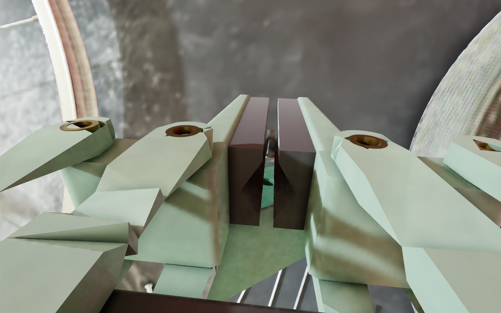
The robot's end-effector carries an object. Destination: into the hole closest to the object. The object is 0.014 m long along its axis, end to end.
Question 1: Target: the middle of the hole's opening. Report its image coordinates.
x=268, y=181

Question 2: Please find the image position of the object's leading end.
x=269, y=161

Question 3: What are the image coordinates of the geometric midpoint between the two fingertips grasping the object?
x=271, y=125

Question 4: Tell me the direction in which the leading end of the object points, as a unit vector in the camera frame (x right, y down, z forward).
[-0.09, 0.99, -0.07]

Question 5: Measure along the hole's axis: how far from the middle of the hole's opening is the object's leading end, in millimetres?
9.4 mm

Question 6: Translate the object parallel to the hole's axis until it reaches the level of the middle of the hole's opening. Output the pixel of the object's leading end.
x=267, y=181

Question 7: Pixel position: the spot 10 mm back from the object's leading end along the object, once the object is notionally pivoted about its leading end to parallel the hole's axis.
x=271, y=138

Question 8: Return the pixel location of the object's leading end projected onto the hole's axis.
x=269, y=161

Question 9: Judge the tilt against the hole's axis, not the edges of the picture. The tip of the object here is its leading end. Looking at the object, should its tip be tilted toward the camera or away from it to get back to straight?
away

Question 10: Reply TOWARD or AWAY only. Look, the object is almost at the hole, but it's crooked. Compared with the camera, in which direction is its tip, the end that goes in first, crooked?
TOWARD

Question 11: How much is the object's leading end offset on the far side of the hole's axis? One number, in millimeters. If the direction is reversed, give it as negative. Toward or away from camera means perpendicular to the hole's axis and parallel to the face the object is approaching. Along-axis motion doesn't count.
0.0
